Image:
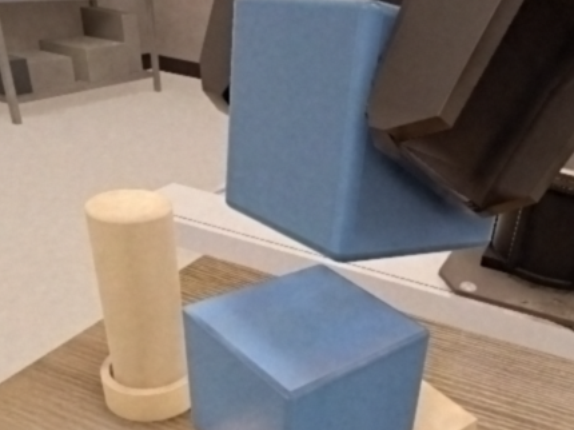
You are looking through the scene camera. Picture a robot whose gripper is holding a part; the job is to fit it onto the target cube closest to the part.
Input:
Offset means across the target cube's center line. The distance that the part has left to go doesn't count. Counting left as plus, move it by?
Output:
7.1 mm

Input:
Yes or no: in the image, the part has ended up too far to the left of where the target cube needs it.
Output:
No

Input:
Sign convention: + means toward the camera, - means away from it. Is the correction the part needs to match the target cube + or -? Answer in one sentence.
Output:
The correction is +.

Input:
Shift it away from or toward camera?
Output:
Toward

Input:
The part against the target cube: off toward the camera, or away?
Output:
away

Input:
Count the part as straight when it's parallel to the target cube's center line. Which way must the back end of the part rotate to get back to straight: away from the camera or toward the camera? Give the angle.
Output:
Toward the camera, 9°

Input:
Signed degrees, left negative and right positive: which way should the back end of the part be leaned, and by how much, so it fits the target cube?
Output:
-3°

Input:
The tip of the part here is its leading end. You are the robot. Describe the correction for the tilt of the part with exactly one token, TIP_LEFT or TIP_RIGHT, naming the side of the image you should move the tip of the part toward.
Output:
TIP_RIGHT
